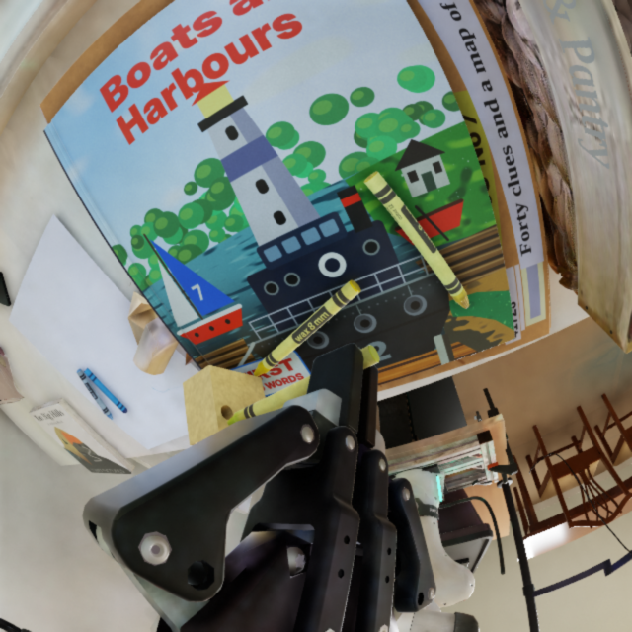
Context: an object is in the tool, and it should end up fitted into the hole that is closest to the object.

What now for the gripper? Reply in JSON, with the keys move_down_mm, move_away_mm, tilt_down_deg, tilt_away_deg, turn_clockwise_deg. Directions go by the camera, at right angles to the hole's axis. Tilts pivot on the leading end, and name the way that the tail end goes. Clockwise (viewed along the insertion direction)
{"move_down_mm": -5.9, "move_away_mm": 5.4, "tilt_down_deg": -1, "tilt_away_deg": 1, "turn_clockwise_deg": 0}
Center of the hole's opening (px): [227, 412]
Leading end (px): [228, 423]
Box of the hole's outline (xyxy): [220, 405, 232, 419]
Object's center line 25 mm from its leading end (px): [259, 409]
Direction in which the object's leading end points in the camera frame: [-0.78, 0.48, 0.41]
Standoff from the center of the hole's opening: 2.8 mm
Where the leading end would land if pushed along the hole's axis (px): [225, 424]
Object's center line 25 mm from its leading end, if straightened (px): [260, 408]
